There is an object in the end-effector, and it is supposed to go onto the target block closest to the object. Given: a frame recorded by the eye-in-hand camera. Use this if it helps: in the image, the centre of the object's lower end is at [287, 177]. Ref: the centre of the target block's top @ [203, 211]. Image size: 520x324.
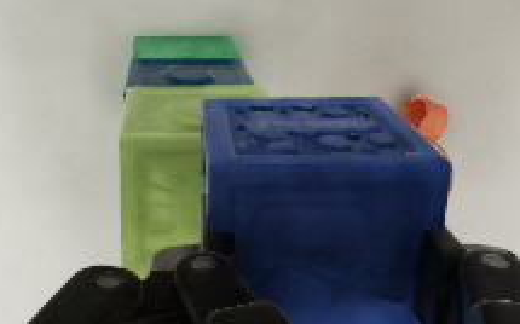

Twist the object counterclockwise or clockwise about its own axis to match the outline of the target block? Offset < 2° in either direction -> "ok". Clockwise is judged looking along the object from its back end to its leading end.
ok
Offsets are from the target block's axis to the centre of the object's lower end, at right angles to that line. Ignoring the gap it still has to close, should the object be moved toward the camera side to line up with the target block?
No
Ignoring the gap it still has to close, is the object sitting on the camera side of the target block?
Yes
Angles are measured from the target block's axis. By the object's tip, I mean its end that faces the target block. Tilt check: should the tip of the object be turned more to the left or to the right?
left
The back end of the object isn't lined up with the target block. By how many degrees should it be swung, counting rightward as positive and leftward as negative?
+2°
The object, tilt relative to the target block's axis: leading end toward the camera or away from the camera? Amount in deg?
away, 2°
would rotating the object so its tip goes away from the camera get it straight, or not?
no
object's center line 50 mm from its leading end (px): [320, 262]
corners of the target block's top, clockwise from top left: [117, 136], [291, 134], [281, 279], [123, 282]
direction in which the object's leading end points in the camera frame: [0.02, -0.33, 0.94]
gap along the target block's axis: 3.4 mm
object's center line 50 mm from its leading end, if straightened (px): [328, 267]
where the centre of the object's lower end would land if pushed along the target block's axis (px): [285, 173]
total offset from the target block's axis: 29.5 mm
